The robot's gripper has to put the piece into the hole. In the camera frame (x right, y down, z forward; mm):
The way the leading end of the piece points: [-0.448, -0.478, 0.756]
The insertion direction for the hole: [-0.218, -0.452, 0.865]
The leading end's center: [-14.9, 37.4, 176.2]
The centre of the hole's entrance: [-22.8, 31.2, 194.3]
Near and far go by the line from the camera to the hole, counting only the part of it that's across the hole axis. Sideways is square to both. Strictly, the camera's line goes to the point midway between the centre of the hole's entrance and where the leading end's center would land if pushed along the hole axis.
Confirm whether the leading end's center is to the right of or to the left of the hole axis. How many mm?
4 mm right
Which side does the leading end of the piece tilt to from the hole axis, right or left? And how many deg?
13° left
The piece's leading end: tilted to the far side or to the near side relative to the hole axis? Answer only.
near side
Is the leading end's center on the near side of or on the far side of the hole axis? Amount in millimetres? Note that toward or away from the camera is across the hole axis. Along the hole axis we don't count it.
2 mm to the near side
